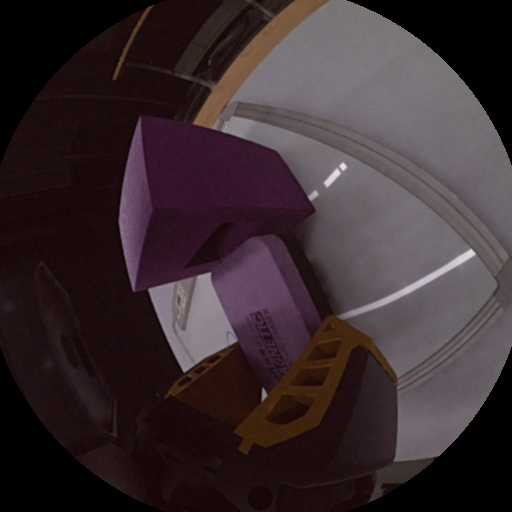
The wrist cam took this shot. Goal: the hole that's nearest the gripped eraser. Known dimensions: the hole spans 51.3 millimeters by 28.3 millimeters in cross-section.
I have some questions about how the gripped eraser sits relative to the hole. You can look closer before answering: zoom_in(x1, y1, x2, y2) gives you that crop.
zoom_in(160, 160, 400, 400)
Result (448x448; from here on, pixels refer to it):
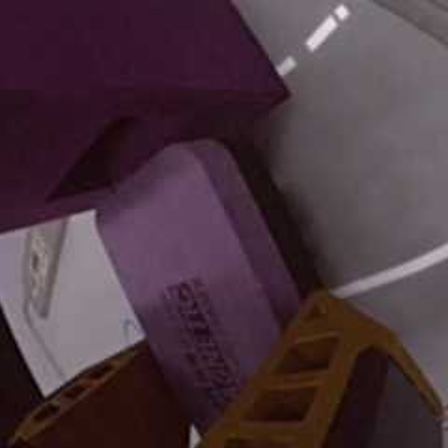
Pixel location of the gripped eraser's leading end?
x=160, y=167
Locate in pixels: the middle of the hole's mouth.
x=112, y=161
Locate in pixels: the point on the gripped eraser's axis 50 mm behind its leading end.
x=232, y=320
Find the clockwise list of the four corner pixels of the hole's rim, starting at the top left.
x=114, y=116, x=197, y=112, x=110, y=187, x=43, y=202
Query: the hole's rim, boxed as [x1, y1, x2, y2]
[43, 112, 197, 202]
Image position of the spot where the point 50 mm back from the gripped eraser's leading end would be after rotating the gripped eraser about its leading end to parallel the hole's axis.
x=231, y=320
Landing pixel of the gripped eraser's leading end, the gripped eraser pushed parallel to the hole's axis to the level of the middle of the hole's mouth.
x=150, y=145
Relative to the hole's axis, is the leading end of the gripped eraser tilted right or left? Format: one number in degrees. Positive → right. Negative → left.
0
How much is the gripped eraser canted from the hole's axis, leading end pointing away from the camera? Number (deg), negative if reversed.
0
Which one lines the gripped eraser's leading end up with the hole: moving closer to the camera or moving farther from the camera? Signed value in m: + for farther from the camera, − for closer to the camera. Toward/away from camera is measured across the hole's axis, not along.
-0.0009
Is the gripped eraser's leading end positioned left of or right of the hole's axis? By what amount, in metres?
right, 0.0125 m
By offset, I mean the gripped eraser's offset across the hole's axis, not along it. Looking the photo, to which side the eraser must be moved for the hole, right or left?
Left
